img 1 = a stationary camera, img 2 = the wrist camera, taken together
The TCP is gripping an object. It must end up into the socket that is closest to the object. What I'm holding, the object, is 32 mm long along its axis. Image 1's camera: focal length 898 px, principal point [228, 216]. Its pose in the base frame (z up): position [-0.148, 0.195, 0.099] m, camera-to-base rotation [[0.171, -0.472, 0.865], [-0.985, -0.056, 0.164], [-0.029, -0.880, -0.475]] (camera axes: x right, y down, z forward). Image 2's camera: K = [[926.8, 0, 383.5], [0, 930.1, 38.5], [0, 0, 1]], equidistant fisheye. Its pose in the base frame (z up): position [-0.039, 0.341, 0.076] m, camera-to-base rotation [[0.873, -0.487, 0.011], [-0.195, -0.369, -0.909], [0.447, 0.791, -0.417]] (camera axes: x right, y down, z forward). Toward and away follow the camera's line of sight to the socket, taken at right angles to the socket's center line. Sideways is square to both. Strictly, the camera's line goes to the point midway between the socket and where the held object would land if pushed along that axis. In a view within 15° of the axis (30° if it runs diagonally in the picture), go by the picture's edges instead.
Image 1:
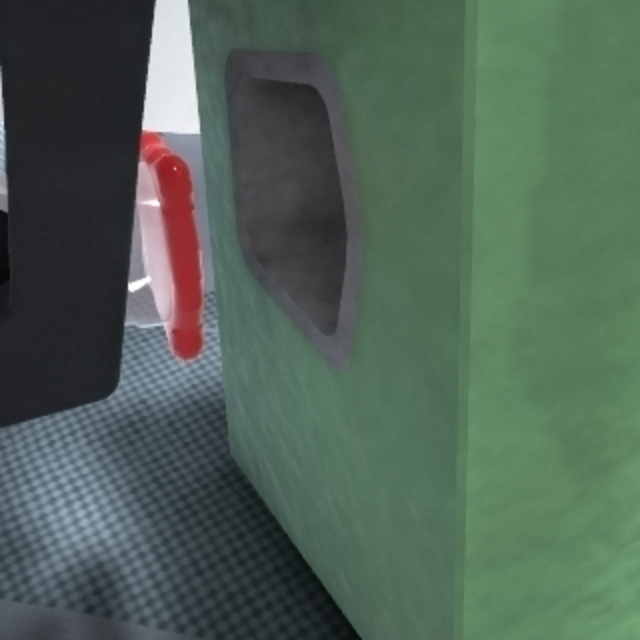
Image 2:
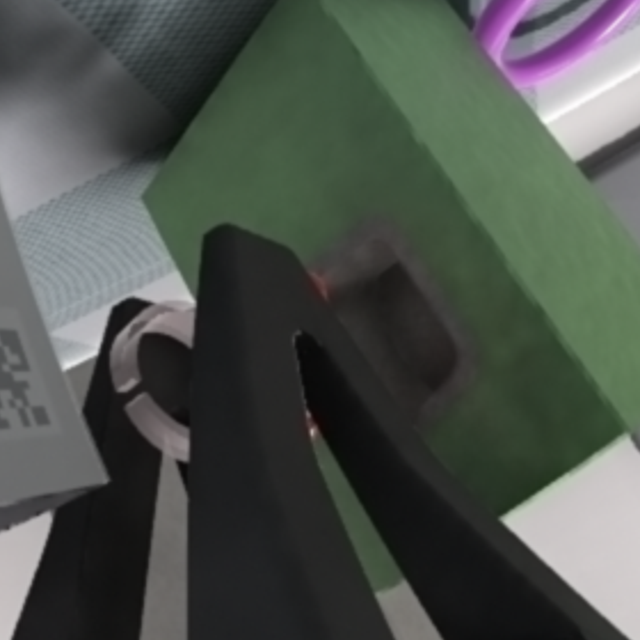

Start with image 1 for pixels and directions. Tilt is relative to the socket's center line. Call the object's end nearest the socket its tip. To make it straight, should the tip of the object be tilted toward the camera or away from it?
The tip should be tilted 7° away from the camera.
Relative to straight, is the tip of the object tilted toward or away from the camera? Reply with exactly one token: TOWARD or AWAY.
TOWARD
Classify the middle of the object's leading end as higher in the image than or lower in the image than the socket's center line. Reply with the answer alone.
lower
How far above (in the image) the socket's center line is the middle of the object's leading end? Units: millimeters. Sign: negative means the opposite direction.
-1.7
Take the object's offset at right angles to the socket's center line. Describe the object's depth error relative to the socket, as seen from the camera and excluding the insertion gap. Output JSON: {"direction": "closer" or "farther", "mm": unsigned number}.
{"direction": "closer", "mm": 0.8}
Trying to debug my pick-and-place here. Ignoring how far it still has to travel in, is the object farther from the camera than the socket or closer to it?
Closer
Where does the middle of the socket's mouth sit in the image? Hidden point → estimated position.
[288, 196]
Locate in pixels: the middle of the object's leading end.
[184, 236]
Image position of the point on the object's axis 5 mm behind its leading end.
[137, 244]
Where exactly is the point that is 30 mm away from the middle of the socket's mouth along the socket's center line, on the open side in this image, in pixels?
[12, 258]
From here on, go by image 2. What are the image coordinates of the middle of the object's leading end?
[301, 356]
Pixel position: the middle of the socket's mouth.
[370, 340]
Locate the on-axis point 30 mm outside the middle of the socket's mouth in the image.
[215, 385]
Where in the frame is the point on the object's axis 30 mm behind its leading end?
[141, 390]
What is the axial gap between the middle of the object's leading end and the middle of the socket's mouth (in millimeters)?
12.6 mm
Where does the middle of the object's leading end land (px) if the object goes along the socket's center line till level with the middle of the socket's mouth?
[361, 339]
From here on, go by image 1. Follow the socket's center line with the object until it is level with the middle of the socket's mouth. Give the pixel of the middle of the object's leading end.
[294, 211]
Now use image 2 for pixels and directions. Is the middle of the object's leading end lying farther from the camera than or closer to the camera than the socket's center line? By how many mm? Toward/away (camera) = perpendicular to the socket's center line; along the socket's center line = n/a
farther, 1.7 mm
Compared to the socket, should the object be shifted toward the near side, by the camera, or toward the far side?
Toward the near side, 1.7 mm.
